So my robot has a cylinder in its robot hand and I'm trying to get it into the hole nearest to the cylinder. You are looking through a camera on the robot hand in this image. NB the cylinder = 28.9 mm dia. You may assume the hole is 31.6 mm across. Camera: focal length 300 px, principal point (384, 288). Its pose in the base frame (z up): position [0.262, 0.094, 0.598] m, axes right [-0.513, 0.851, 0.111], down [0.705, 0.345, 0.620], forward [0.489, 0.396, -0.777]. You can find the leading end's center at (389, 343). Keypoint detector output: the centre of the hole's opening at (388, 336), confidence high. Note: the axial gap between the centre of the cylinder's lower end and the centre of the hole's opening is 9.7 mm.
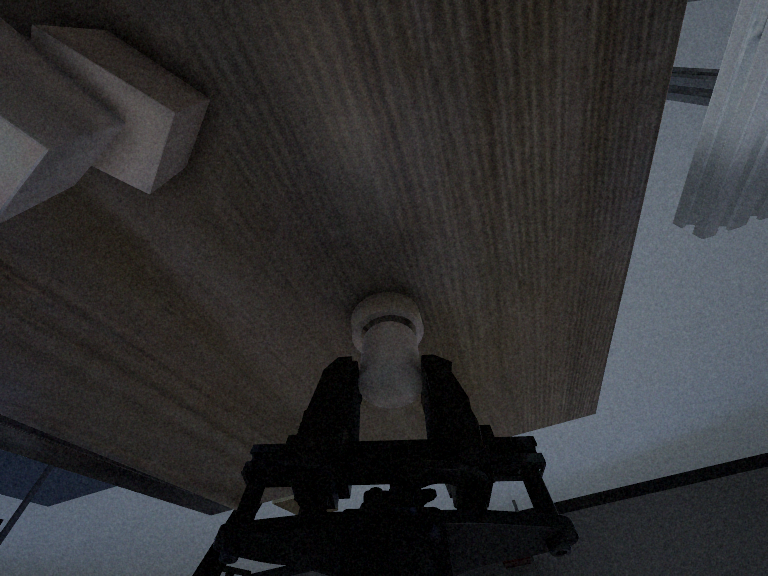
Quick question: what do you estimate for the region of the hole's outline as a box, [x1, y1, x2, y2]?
[360, 315, 416, 354]
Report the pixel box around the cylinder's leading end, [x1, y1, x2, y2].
[362, 320, 417, 365]
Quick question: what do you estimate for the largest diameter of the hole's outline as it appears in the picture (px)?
57 px
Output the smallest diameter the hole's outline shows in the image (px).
38 px
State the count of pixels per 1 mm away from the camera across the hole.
1.2
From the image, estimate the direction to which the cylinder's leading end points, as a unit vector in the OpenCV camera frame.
[0.01, -0.45, 0.89]
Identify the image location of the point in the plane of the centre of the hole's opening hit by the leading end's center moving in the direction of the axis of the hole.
(387, 330)
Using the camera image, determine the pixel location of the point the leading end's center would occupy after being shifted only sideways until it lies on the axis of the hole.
(390, 349)
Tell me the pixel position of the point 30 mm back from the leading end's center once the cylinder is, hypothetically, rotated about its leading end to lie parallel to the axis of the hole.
(398, 394)
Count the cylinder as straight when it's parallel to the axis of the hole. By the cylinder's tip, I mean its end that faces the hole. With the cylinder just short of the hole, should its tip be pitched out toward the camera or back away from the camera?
Out toward the camera
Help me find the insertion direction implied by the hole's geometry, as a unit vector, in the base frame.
[0.00, 0.00, -1.00]
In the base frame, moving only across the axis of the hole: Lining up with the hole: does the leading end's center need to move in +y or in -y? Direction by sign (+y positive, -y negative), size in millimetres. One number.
3
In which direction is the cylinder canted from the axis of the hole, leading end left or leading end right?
right
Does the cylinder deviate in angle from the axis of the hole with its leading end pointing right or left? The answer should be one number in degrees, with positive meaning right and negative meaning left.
5
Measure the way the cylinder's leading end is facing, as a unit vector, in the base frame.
[0.12, 0.20, -0.97]
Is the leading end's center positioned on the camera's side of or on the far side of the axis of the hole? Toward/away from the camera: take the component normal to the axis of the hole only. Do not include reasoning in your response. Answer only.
camera's side
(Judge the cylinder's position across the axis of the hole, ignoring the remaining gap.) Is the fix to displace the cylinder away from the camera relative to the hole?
Yes
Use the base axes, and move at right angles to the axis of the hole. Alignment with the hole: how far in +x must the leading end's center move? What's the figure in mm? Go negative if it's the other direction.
4
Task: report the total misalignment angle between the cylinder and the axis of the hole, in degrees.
14°
